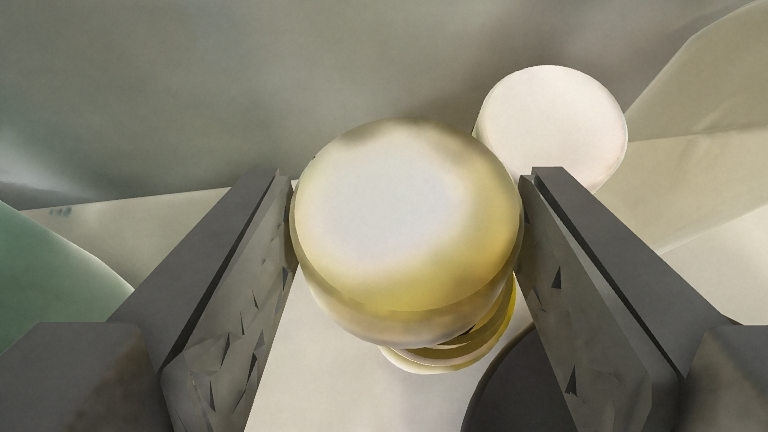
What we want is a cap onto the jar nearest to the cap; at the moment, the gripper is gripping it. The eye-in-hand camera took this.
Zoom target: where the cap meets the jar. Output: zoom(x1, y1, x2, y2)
zoom(170, 22, 580, 432)
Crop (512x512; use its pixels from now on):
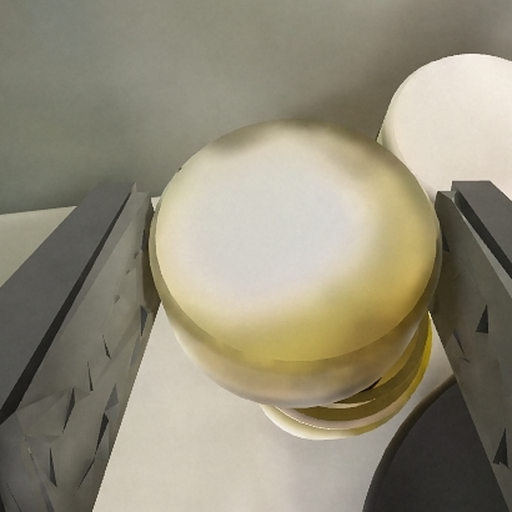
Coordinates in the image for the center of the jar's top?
(341, 314)
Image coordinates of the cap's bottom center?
(292, 283)
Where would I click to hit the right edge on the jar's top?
(429, 313)
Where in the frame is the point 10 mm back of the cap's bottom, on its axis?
(294, 245)
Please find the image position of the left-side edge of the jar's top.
(254, 314)
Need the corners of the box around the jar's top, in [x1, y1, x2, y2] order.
[256, 233, 429, 403]
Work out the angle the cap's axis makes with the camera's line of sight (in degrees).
25°
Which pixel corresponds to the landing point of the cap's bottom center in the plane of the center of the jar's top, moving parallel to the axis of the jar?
(290, 310)
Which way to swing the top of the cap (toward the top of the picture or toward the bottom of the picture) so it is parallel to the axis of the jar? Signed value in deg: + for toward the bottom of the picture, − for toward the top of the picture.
10
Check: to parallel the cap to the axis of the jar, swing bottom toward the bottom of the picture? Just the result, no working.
No
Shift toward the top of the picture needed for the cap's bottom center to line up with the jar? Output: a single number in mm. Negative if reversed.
-0.7
